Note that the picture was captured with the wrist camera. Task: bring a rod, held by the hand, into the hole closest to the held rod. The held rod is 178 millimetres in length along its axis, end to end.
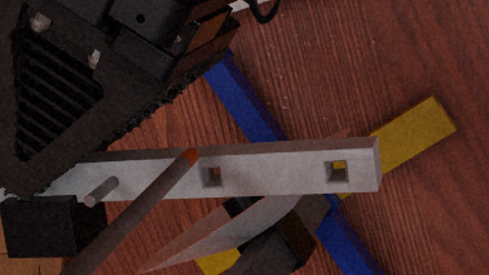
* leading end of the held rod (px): [194, 151]
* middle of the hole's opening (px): [210, 177]
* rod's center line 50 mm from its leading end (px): [143, 205]
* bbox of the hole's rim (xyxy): [199, 167, 221, 187]
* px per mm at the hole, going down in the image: 3.0
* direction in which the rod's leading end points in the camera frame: [0.30, -0.19, 0.93]
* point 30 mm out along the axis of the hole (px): [182, 206]
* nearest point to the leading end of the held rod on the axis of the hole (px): [210, 178]
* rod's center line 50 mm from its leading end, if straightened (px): [140, 200]
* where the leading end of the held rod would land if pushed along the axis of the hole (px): [195, 151]

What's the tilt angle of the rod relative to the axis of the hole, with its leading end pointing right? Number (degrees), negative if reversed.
-1.0

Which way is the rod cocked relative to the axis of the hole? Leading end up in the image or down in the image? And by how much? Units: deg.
up, 1.4 degrees

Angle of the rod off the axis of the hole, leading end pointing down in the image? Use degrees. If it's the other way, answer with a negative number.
-1.4

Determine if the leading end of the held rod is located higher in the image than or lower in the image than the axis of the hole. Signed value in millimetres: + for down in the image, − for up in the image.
-8

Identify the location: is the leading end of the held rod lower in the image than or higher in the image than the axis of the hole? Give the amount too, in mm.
higher, 8 mm
